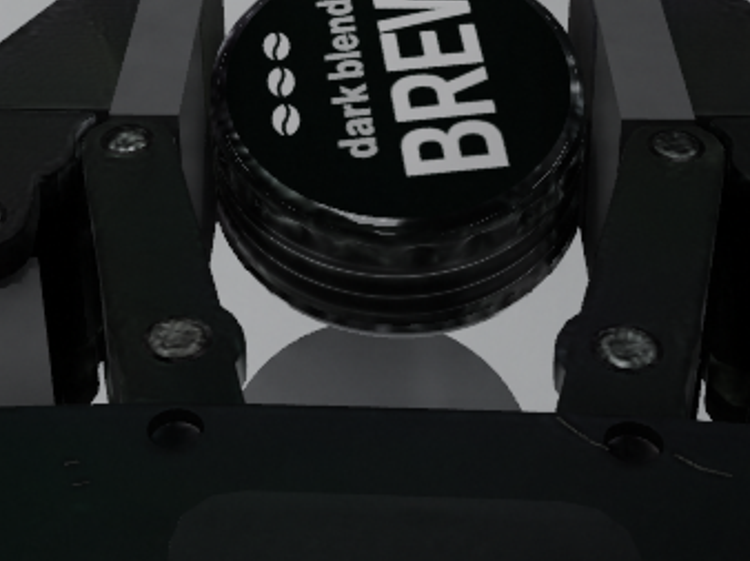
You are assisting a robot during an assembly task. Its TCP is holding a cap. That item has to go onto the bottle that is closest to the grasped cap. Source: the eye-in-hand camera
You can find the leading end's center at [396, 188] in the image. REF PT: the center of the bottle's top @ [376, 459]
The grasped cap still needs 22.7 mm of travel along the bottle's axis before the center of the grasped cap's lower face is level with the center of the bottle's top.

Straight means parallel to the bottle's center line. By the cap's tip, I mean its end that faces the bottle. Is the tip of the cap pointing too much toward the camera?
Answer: Yes
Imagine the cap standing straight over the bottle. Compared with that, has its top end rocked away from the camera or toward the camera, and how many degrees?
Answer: Away from the camera, 4 degrees.
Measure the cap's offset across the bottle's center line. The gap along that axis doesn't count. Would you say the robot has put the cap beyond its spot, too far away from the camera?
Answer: Yes
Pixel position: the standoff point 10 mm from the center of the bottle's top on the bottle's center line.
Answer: [373, 416]
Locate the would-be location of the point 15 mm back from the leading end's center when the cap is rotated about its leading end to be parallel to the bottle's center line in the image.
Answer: [393, 103]
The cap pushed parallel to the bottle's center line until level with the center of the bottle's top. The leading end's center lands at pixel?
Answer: [400, 297]
